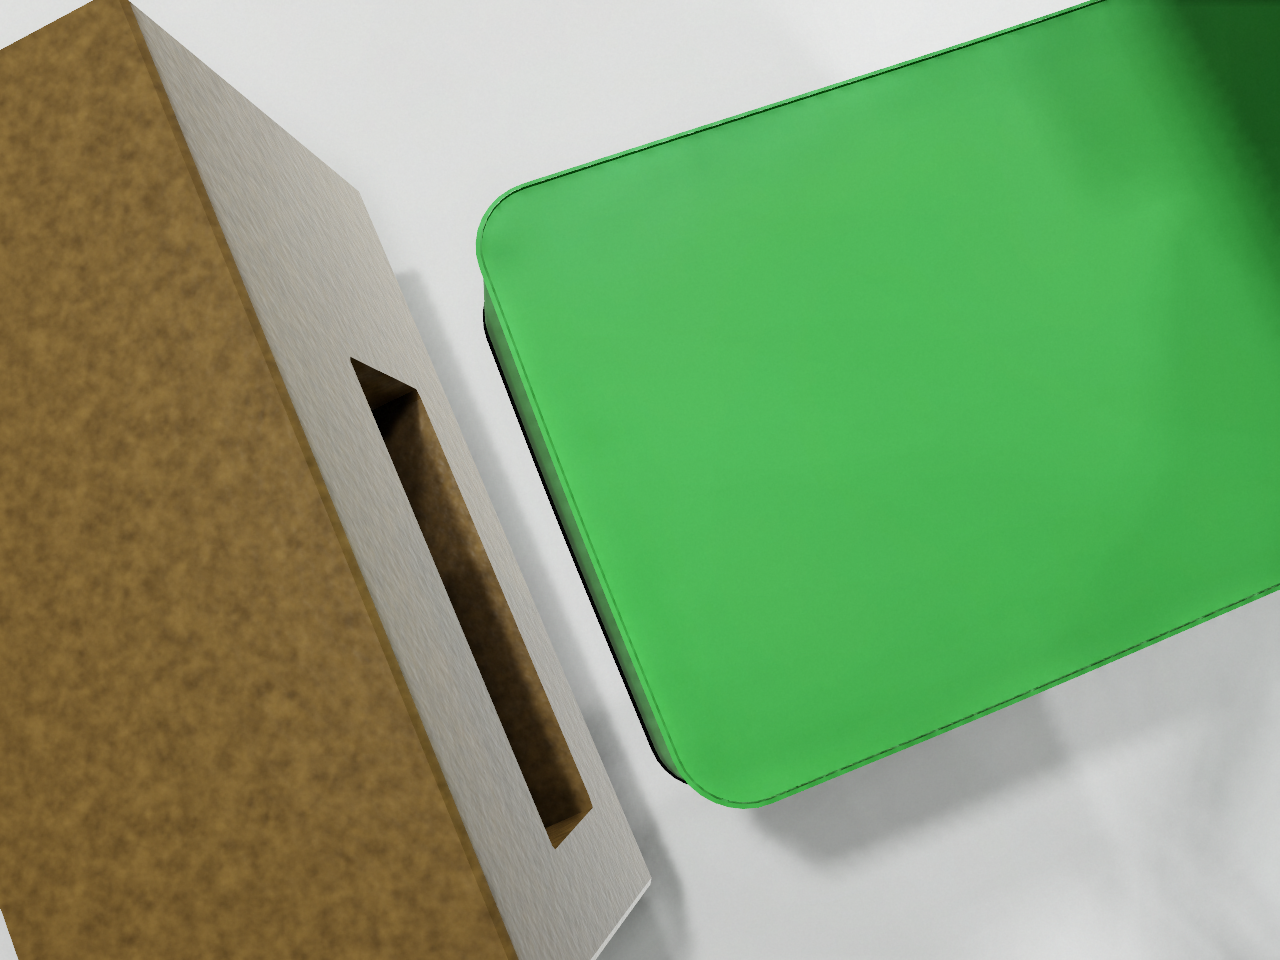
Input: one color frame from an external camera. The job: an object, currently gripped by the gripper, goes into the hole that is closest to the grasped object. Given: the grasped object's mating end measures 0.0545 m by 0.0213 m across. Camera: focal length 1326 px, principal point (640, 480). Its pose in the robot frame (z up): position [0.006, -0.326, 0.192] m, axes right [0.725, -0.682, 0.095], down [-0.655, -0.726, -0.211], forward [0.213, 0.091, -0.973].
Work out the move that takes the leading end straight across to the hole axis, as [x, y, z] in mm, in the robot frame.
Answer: [8.7, -1.2, -29.6]
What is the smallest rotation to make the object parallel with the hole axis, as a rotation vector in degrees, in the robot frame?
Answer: [-6, -15, 2]
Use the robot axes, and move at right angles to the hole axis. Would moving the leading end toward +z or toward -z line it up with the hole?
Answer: -z
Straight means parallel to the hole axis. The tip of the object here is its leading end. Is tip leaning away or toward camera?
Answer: toward
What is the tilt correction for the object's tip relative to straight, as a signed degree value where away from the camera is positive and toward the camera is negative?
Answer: +16°
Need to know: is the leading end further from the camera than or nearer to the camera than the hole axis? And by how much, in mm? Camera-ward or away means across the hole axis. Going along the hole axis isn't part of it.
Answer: 31 mm nearer
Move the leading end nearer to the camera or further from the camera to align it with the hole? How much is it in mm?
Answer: 31 mm further
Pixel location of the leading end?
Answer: (564, 527)
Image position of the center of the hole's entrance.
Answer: (478, 596)
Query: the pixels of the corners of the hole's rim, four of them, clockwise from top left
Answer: (348, 355), (417, 389), (596, 814), (553, 849)
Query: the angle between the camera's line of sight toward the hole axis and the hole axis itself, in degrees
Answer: 75
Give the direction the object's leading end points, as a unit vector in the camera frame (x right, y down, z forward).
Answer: [-0.92, 0.34, -0.17]
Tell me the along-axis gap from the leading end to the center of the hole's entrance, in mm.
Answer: 17
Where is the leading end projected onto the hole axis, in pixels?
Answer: (619, 531)
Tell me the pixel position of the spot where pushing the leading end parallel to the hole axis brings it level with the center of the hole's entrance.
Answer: (388, 609)
